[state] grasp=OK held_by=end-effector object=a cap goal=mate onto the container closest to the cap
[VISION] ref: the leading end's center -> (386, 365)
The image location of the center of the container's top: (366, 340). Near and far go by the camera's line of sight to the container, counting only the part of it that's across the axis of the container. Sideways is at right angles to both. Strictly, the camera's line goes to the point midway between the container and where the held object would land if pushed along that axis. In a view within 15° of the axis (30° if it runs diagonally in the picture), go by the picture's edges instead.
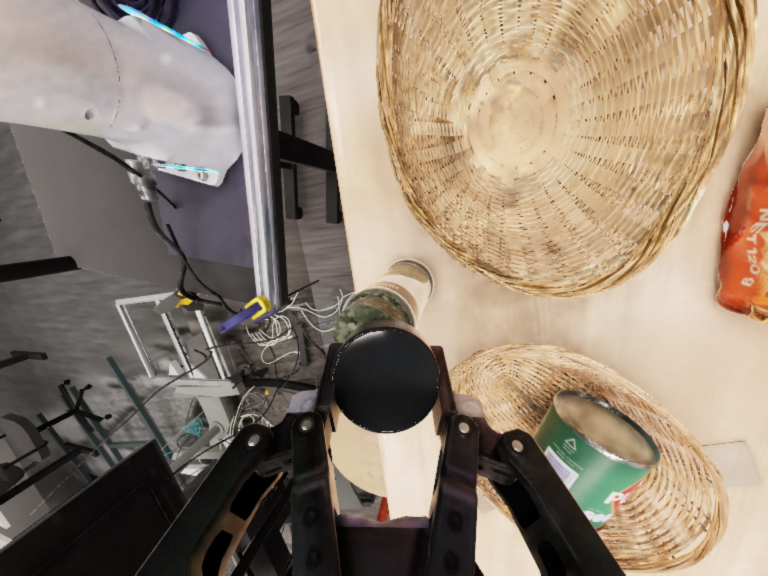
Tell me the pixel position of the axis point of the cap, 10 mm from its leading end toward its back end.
(385, 373)

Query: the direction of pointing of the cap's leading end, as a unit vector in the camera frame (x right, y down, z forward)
[0.03, -0.07, 1.00]

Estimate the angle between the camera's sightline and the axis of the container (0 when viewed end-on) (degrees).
35.1

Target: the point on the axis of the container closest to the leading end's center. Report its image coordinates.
(359, 348)

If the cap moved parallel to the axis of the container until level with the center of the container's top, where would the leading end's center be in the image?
(390, 356)

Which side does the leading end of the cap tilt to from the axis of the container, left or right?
left

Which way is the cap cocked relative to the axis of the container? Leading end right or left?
left

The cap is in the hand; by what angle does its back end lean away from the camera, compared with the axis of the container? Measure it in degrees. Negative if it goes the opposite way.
-19.1

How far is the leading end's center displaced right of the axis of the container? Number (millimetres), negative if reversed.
+16

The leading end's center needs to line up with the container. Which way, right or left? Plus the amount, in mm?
16 mm left
